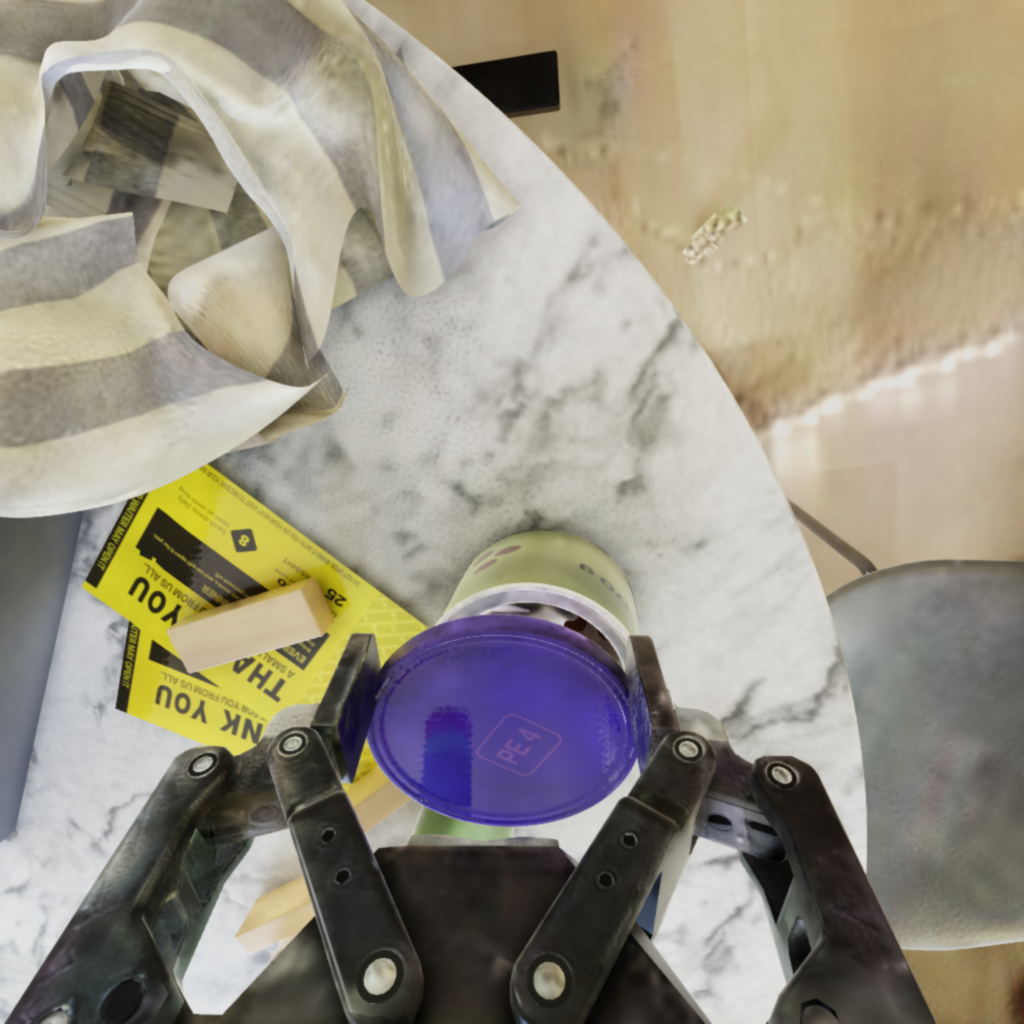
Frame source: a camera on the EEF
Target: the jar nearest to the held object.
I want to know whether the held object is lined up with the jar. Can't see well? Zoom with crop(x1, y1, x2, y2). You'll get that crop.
crop(270, 470, 700, 900)
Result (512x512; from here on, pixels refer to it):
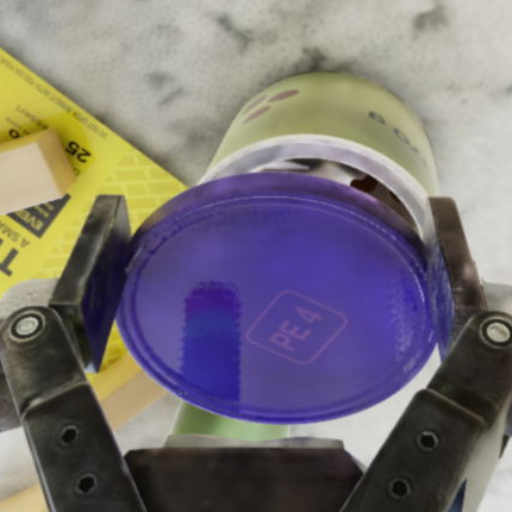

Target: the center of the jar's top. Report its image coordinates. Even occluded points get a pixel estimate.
[309, 267]

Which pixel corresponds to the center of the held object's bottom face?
[277, 299]

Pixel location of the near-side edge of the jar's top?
[336, 141]

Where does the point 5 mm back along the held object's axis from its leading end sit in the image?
[277, 313]

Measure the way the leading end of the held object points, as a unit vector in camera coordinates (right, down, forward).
[0.04, -0.46, 0.89]

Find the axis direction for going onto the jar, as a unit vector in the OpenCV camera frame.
[0.13, -0.29, 0.95]

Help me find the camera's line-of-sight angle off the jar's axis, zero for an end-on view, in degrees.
35

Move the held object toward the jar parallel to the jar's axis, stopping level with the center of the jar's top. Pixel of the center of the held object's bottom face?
[289, 251]

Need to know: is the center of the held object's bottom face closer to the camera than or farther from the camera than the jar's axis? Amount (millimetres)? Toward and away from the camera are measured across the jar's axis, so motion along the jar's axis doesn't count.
4 mm closer

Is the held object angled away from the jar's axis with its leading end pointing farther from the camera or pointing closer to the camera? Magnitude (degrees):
10° closer

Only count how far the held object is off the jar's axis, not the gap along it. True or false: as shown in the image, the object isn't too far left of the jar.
False

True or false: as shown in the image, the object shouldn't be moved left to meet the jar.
True

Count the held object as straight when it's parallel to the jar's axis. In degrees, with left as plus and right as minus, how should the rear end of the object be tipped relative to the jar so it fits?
+7°

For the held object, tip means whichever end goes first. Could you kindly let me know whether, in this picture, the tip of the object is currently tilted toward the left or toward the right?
The tip is tilted toward the left.
